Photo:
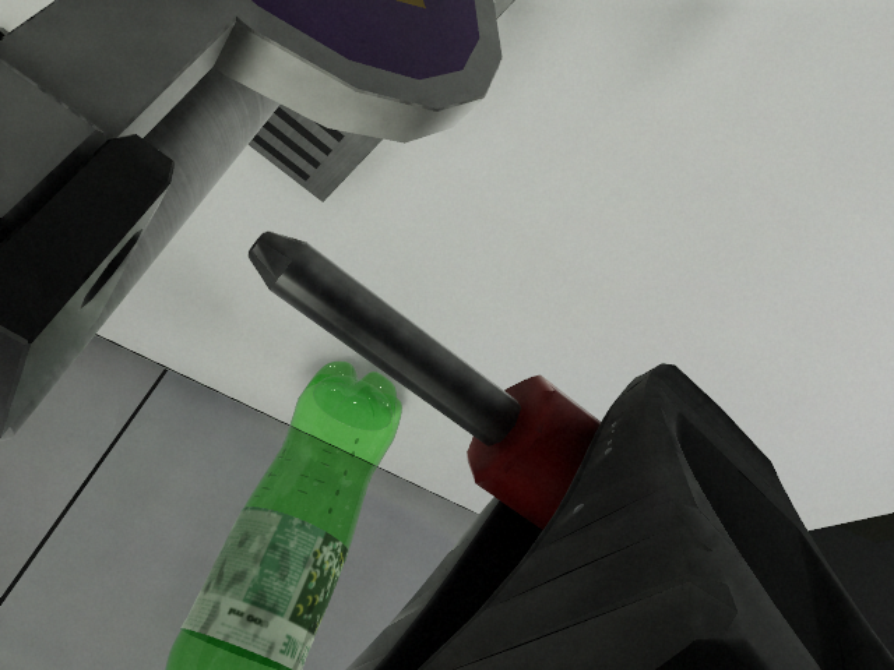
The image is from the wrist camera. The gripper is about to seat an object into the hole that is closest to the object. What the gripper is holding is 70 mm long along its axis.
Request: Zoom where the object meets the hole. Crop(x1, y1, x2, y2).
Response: crop(0, 0, 530, 530)
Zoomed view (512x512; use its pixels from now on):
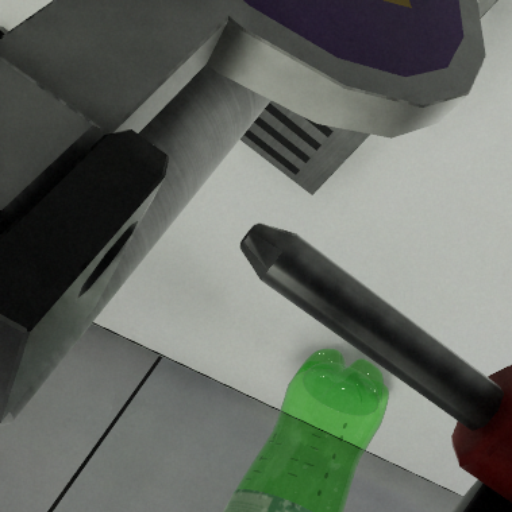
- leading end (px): (247, 233)
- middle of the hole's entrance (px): (105, 256)
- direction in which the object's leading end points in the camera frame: [-0.77, -0.58, -0.26]
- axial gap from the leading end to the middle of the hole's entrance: 9.5 mm
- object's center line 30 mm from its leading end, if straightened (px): (453, 379)
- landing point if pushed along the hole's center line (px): (166, 176)

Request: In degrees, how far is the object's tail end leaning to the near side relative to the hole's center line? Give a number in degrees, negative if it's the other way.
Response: +7

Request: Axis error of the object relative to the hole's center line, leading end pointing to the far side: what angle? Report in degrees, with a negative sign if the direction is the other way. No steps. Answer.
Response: +7

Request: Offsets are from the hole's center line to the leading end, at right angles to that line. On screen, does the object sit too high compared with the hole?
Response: Yes
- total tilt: 7°
